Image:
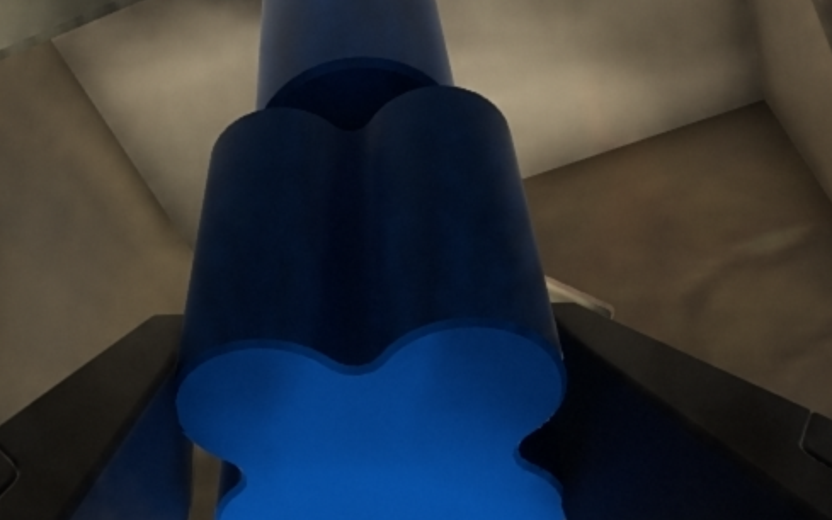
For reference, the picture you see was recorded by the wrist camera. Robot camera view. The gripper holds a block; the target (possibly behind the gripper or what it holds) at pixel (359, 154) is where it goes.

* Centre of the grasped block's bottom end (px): (368, 217)
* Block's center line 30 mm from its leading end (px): (374, 394)
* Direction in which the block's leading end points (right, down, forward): [0.04, -0.64, 0.77]
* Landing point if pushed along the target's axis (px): (363, 157)

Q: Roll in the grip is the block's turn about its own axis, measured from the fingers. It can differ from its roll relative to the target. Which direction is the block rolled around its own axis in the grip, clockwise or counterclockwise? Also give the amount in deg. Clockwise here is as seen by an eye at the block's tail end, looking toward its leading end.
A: Counterclockwise, 9 degrees

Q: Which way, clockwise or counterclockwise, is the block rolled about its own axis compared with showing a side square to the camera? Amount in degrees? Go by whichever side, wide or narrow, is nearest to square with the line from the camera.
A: Counterclockwise, 6 degrees

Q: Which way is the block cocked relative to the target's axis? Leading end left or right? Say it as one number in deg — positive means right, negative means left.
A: 2

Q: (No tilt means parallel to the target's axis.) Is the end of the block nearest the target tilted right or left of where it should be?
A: right
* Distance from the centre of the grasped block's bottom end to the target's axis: 1 mm
